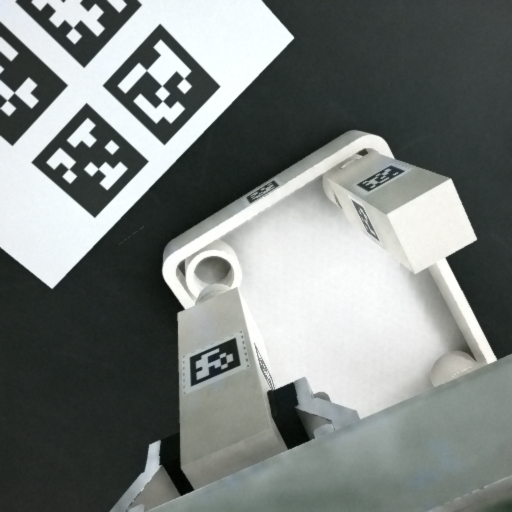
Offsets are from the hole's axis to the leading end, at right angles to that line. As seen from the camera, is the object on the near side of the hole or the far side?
near

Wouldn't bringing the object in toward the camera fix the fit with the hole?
No

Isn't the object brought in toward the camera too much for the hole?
Yes

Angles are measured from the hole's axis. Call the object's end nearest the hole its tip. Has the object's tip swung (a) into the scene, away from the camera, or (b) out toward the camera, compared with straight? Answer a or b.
b

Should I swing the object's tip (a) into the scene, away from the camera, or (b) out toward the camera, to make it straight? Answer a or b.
a

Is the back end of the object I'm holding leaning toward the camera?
No.
